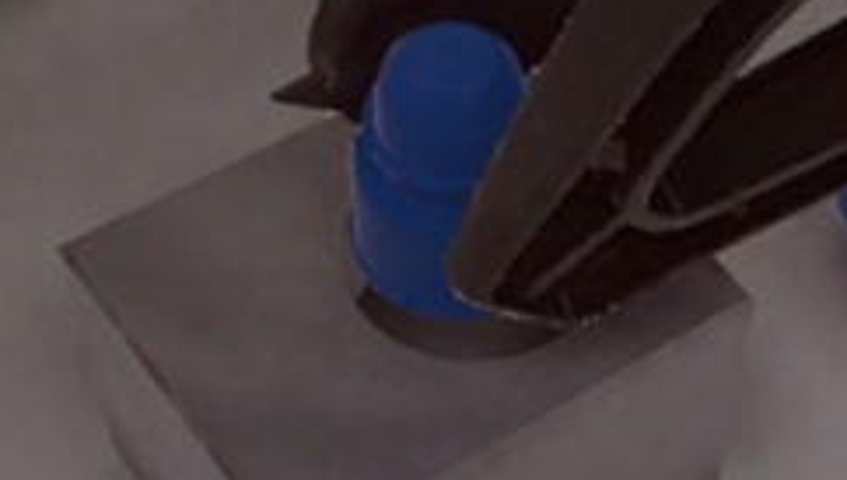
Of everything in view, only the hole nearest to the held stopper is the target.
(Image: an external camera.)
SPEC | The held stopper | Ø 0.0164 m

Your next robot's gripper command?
It's lined up and straight, so slide it straight in.
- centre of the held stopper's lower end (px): (457, 233)
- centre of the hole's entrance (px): (473, 251)
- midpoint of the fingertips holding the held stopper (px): (432, 191)
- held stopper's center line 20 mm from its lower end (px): (450, 59)
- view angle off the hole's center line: 37°
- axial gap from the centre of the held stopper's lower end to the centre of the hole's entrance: 0.4 cm
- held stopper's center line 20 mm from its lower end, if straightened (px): (454, 58)
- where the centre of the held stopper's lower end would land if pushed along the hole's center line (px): (458, 265)
